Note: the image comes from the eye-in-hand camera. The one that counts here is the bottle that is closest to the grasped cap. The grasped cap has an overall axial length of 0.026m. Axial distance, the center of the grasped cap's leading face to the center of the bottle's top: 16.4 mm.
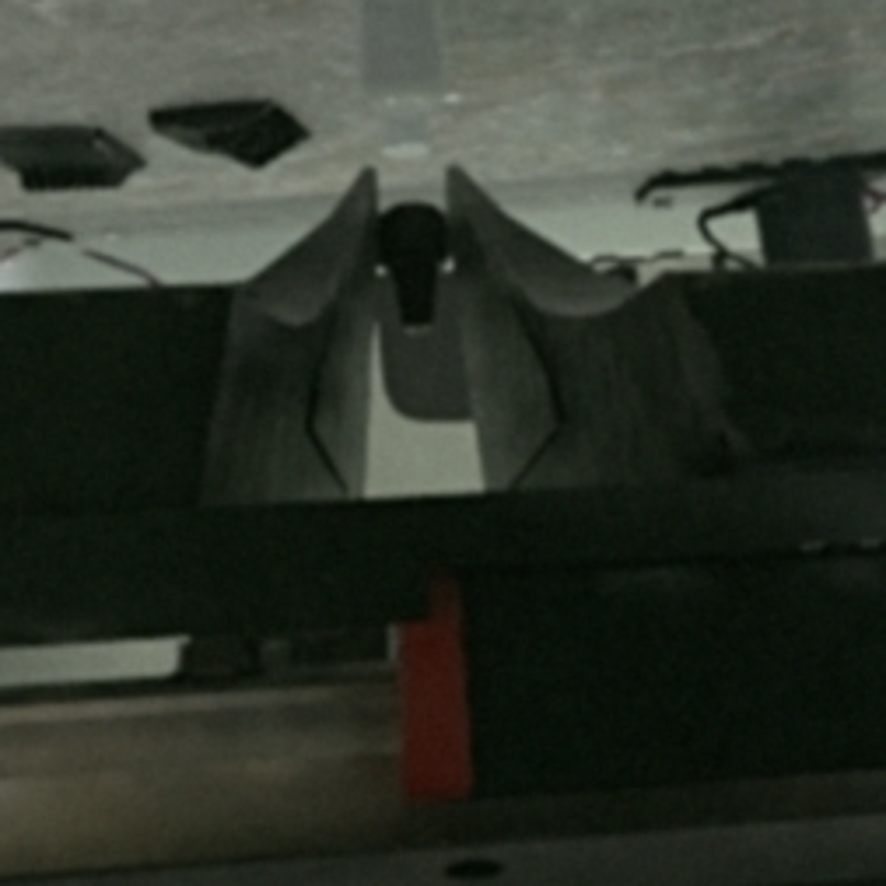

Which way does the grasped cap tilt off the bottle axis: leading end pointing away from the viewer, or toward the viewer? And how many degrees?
Away, 20°
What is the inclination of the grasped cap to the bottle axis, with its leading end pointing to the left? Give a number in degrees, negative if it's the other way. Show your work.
Leading end at (411, 218)
20 mm back along its center line: (416, 303)
If it were straight, that would be at (416, 310)
The difference has a component of 0.7 px to the right
At about 4.78 px/mm, that's 0.7 / 4.78 = 0.1 mm
Its tail end leans asin(0.1 / 20) = 0° that way
=> 0
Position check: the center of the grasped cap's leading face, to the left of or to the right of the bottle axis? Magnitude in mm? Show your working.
Leading end at (411, 218), bottle at (406, 151)
Gap along the axis ≈ 16.4 mm
Pushed straight on, it lands at (407, 146)
Its miss has a component of 1.0 px to the right
Scale that way ≈ 4.37 px/mm
Offset = 1.0 / 4.37 = 0.2 mm
=> Right, 0.2 mm
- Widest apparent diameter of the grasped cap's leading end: 69 px
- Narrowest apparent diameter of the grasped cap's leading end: 34 px
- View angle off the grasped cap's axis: 61°
